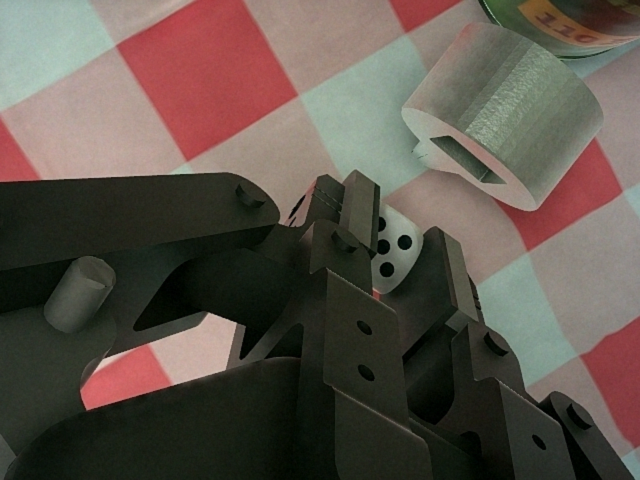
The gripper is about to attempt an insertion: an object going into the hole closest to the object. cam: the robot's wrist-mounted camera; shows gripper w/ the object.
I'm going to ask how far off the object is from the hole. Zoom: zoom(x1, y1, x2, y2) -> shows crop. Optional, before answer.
zoom(340, 10, 580, 250)
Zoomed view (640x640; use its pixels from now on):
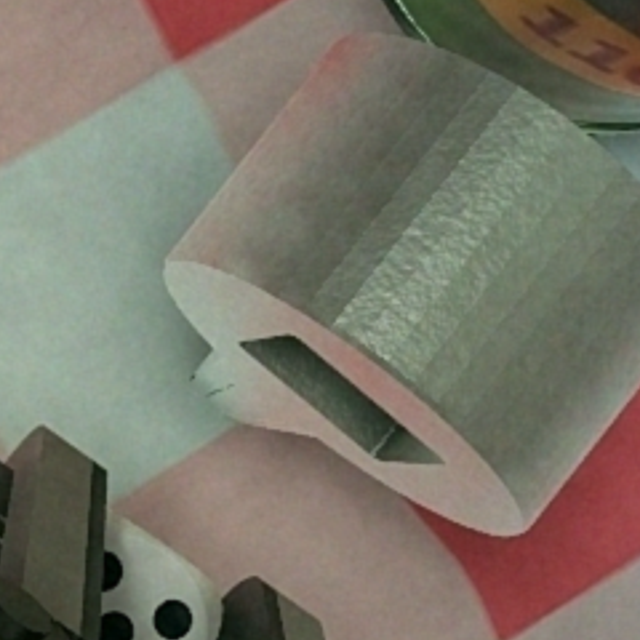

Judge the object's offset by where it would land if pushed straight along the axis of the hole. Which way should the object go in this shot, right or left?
It should go right.

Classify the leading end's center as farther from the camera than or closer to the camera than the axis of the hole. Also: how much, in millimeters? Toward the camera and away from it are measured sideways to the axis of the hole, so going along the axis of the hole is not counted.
13.5 mm closer

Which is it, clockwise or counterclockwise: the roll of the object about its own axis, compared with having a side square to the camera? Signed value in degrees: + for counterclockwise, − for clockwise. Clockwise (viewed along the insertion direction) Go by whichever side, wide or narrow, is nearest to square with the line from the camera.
-14

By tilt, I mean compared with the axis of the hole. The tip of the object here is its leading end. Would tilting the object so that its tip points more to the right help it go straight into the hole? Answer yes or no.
yes

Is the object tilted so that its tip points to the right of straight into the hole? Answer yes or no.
no

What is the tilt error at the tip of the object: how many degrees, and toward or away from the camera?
3° away from the camera

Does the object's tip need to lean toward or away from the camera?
It needs to lean toward the camera.

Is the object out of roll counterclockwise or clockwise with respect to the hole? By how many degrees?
1 deg clockwise

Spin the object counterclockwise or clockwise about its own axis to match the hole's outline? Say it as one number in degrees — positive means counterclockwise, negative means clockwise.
1

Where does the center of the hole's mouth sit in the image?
[337, 401]

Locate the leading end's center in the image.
[141, 544]

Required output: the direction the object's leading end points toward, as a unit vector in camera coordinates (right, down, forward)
[0.55, -0.83, 0.06]

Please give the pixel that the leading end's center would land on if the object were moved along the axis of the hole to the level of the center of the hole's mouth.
[304, 335]
